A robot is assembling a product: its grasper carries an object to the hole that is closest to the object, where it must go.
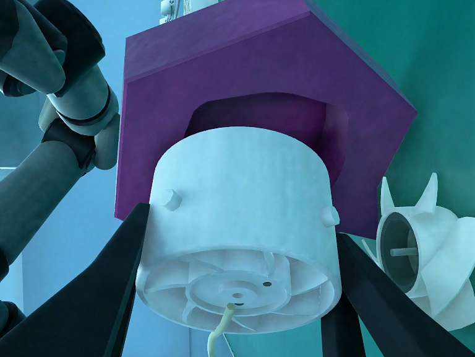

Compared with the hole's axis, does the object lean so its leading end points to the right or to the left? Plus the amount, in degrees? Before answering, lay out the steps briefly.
Leading end at (241, 187)
30 mm back along its center line: (238, 284)
If it were straight, that would be at (260, 271)
The difference has a component of 25.7 px to the left
At about 4.07 px/mm, that's 25.7 / 4.07 = 6.3 mm
Its back end leans asin(6.3 / 30) = 12° that way, so its leading end points to the right
Answer: Right, 12°
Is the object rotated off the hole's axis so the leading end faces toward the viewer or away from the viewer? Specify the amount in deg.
Toward, 8°
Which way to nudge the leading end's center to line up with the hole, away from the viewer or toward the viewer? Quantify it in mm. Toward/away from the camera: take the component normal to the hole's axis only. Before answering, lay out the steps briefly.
Leading end at (241, 187), hole at (261, 167)
Gap along the axis ≈ 8.1 mm
Pushed straight in, it lands at (236, 169)
Its miss has a component of 4.2 px toward the viewer
Scale that way ≈ 2.5 px/mm
Offset = 4.2 / 2.5 = 1.7 mm
Answer: Away, 1.7 mm
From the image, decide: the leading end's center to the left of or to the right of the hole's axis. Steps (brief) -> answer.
Leading end at (241, 187), hole at (261, 167)
Gap along the axis ≈ 8.1 mm
Pushed straight in, it lands at (236, 169)
Its miss has a component of 24.5 px to the left
Scale that way ≈ 3.33 px/mm
Offset = 24.5 / 3.33 = 7.4 mm
Answer: Left
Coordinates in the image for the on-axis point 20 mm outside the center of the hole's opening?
(275, 214)
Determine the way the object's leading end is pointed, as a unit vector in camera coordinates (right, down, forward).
[0.03, -0.78, 0.62]
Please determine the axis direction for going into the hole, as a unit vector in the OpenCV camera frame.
[-0.15, -0.65, 0.74]
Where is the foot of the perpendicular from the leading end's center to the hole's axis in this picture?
(267, 185)
